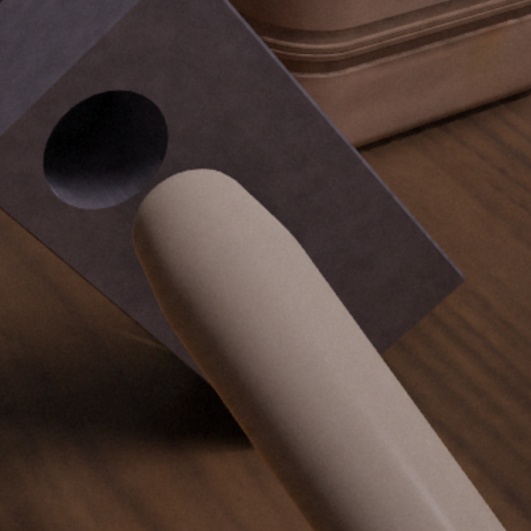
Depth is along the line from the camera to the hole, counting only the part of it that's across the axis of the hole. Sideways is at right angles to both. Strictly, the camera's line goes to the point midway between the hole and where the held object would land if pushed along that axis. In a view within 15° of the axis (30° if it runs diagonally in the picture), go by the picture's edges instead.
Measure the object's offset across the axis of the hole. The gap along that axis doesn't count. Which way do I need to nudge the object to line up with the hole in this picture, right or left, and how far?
Left, 2.6 mm
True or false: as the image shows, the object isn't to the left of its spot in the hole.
True
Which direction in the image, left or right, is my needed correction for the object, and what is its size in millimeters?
Left, 2.6 mm
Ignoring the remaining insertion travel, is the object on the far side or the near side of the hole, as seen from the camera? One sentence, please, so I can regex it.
It is on the near side.
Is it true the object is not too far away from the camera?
Yes
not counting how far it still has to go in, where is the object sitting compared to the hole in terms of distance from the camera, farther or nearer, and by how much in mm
nearer, 3.5 mm
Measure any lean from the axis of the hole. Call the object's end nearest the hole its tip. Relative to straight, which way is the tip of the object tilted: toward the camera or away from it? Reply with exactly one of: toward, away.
toward
